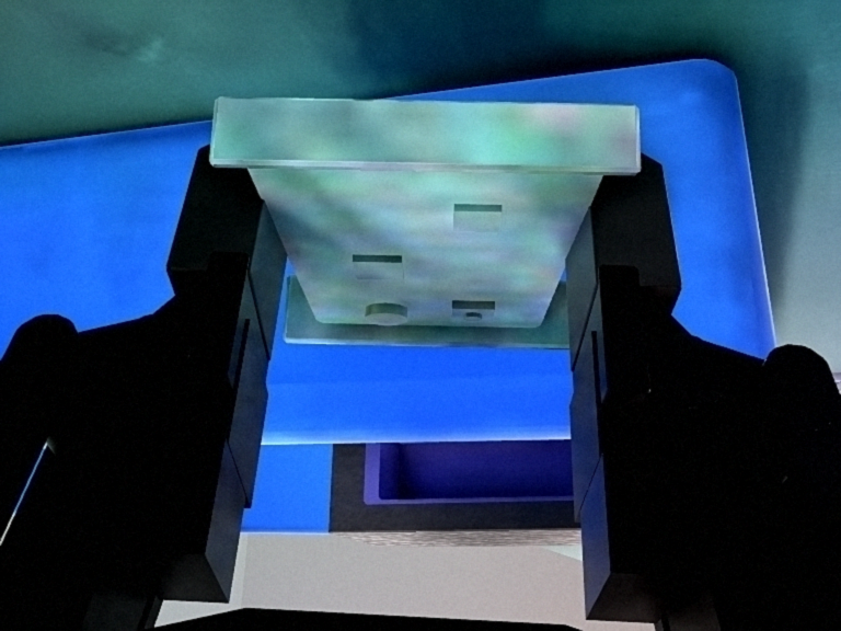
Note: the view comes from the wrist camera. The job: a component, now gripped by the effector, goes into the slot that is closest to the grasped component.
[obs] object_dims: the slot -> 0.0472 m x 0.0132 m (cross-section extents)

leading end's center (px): (428, 313)
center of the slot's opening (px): (497, 462)
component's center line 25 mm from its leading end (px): (427, 262)
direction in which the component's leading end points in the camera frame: [0.01, 0.27, 0.96]
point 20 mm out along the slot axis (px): (472, 441)
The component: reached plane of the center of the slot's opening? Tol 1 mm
no
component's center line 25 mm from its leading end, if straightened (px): (376, 254)
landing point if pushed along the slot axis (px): (486, 378)
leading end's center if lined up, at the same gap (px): (440, 415)
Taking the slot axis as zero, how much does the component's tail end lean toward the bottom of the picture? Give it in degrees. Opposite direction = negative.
4
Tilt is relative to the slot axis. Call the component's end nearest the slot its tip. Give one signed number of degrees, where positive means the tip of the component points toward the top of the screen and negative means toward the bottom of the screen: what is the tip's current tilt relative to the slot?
4
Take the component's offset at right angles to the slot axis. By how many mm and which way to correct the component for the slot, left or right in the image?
1.8 mm right
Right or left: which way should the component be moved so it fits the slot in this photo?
right
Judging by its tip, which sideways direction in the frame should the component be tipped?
Right
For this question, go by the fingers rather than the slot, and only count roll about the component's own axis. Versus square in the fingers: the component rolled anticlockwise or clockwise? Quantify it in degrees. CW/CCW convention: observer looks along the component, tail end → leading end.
1° anticlockwise
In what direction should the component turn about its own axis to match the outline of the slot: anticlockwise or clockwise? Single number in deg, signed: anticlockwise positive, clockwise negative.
1
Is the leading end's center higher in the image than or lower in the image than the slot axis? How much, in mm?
16.6 mm higher
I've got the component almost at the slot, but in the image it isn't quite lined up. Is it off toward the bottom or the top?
top
